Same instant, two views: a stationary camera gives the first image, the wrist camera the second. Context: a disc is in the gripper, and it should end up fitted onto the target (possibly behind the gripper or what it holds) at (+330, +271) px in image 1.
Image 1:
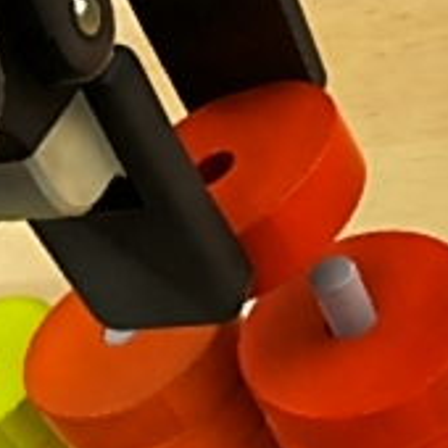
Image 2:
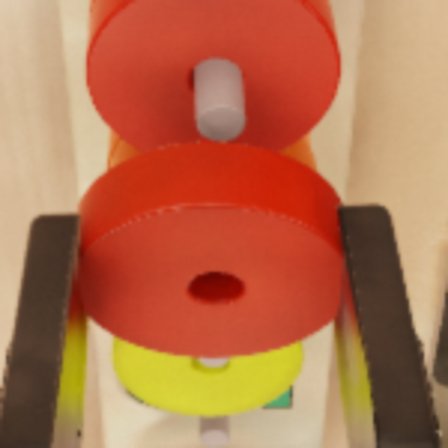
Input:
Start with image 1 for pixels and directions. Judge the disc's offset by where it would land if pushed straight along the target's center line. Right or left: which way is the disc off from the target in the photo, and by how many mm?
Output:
Left, 7.3 mm
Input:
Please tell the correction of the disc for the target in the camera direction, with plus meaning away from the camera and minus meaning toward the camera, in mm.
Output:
-6.9 mm
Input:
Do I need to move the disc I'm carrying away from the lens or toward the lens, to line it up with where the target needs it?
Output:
I need to move it toward the lens.
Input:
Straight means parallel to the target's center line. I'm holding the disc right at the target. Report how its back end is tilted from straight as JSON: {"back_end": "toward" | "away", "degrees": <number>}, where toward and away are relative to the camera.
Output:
{"back_end": "away", "degrees": 5}
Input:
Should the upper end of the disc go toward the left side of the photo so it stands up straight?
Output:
No
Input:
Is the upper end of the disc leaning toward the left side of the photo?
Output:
Yes
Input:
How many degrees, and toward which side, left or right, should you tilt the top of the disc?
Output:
6 degrees, right
